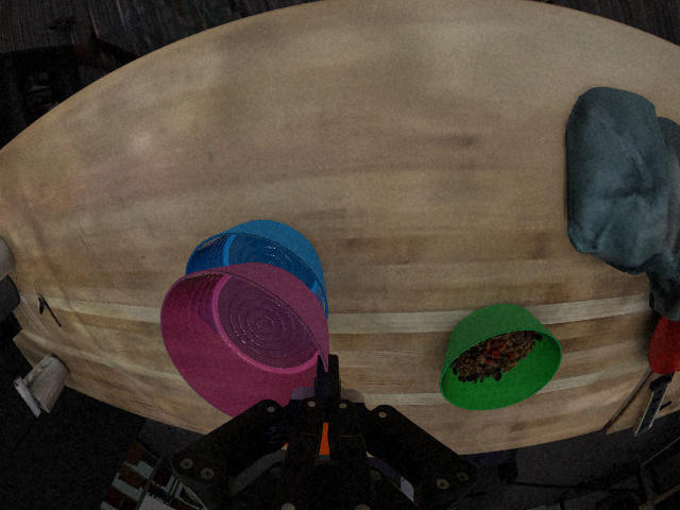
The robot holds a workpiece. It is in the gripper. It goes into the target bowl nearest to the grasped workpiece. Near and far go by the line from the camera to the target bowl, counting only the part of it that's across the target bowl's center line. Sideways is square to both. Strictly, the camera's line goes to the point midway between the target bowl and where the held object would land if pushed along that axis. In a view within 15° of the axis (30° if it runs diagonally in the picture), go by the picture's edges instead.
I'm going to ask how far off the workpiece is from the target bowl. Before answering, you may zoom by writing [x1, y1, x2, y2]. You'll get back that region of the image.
[140, 140, 510, 510]
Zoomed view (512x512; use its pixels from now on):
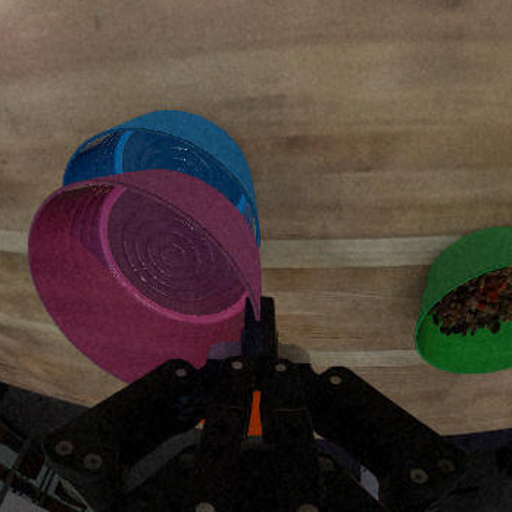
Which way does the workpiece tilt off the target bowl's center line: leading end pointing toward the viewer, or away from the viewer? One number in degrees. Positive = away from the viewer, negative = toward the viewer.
7
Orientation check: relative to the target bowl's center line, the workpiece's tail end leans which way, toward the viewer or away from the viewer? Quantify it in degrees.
7 deg toward
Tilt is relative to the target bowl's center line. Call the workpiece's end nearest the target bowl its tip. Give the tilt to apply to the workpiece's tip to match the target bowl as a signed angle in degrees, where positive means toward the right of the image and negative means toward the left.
-10°
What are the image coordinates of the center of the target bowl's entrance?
(155, 224)
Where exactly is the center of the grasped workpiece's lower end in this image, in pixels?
(175, 251)
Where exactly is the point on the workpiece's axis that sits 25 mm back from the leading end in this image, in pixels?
(154, 277)
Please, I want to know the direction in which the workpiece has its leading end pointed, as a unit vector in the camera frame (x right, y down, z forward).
[0.22, -0.33, 0.92]
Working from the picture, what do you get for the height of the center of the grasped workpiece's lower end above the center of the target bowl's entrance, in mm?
13.9
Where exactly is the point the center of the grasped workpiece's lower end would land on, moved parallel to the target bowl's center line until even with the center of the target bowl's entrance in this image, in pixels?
(182, 235)
